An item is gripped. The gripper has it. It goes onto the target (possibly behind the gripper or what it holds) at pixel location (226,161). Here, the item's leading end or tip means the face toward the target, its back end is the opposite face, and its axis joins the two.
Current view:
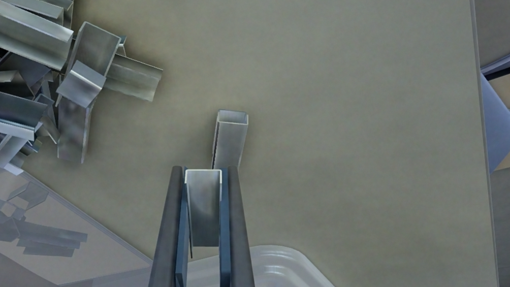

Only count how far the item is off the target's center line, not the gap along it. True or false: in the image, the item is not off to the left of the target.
False

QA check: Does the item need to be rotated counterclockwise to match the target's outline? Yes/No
No

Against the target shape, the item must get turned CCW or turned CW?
CW

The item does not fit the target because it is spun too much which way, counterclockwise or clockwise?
counterclockwise

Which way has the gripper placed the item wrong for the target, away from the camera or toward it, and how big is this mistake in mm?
Toward the camera, 2 mm.

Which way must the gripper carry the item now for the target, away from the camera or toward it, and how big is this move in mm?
Away from the camera, 2 mm.

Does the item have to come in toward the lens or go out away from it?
out

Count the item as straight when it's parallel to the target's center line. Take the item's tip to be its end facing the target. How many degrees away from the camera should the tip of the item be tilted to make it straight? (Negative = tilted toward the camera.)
-3.7°

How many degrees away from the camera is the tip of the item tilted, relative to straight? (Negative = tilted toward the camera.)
3.7°

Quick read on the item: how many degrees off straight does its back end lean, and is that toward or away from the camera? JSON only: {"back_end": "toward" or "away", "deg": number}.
{"back_end": "toward", "deg": 3.7}

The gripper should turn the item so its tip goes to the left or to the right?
So the tip goes to the right.
